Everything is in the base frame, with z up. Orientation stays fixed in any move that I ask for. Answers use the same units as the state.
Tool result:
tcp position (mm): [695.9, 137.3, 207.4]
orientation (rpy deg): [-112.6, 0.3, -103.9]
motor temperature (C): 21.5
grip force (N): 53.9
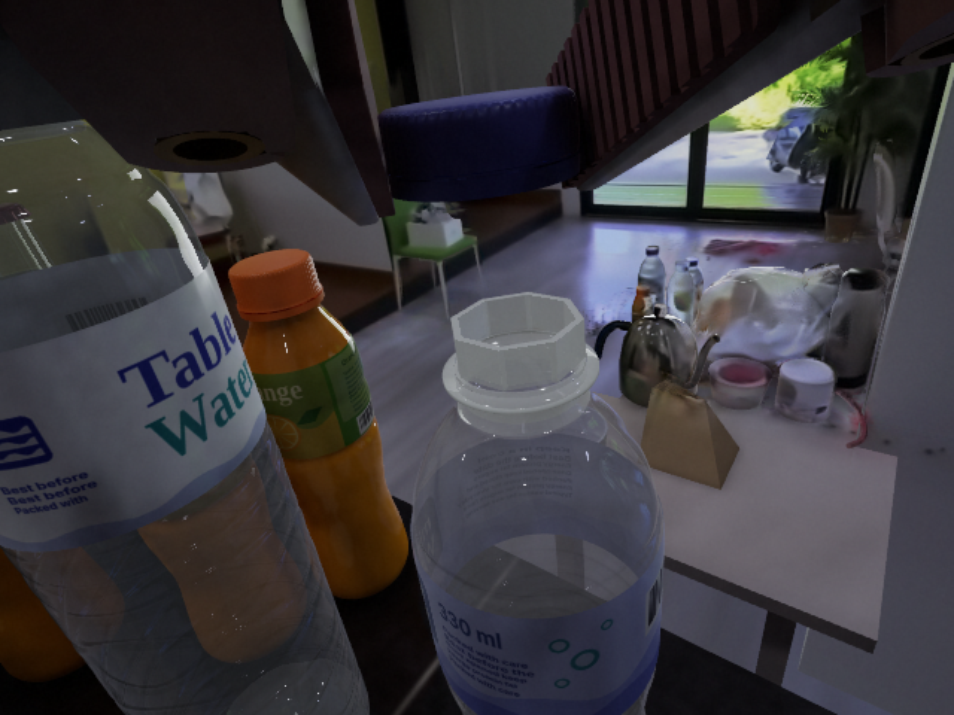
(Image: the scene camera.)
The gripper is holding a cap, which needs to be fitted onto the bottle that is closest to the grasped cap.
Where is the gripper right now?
[695.9, 137.3, 207.4]

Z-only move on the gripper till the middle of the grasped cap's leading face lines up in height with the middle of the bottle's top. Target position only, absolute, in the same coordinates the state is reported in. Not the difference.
[695.9, 137.3, 180.5]

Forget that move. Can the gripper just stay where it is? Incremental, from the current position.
[0.0, 0.0, 0.0]
